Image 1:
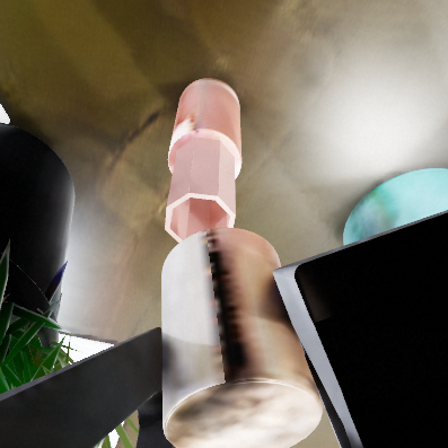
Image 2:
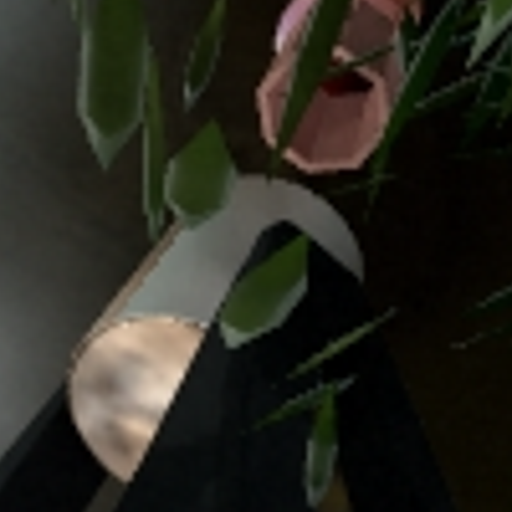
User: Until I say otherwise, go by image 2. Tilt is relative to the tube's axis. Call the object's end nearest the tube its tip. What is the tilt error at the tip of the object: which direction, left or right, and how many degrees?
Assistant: Right, 6°
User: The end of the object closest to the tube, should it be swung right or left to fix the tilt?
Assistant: It should be swung left.
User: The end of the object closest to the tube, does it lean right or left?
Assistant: It leans right.
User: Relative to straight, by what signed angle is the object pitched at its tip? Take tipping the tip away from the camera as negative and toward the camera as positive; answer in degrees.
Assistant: +4°
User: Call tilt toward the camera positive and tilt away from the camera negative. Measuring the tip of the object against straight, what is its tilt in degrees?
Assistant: +4°
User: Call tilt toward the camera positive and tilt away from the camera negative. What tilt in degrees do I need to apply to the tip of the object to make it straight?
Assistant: -4°
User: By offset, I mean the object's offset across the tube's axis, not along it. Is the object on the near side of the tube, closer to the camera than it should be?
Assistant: No
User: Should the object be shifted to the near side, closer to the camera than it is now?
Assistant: Yes
